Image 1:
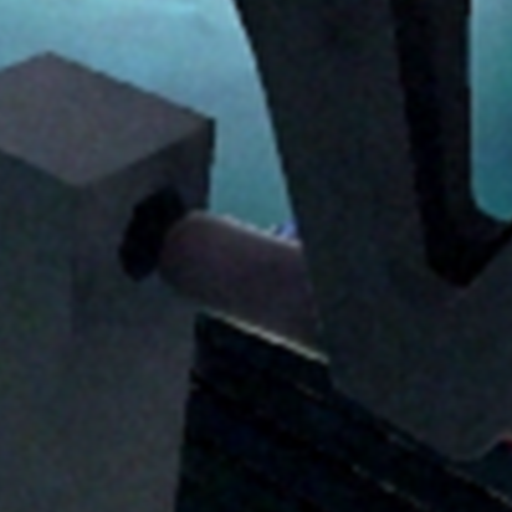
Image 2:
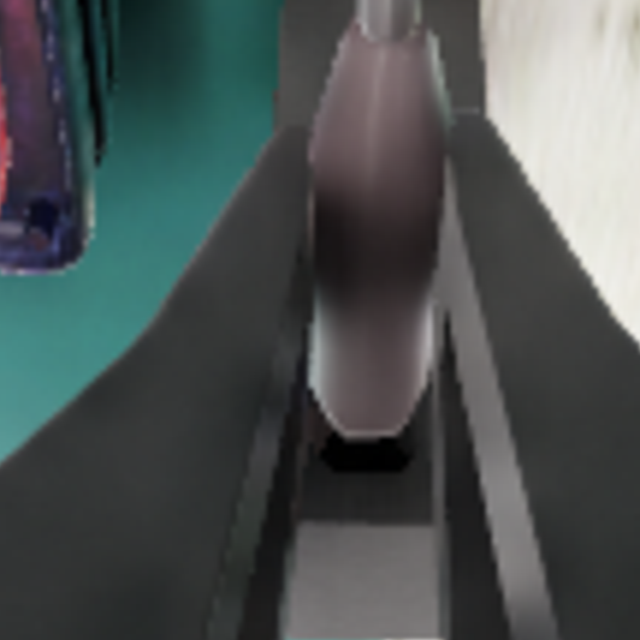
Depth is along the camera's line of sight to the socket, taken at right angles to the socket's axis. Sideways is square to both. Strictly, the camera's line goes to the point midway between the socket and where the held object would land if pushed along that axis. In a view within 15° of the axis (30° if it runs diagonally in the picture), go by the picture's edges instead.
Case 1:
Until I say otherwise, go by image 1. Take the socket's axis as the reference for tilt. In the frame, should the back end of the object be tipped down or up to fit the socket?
down
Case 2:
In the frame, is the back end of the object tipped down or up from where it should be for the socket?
up
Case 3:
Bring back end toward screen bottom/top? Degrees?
Toward screen bottom, 5°
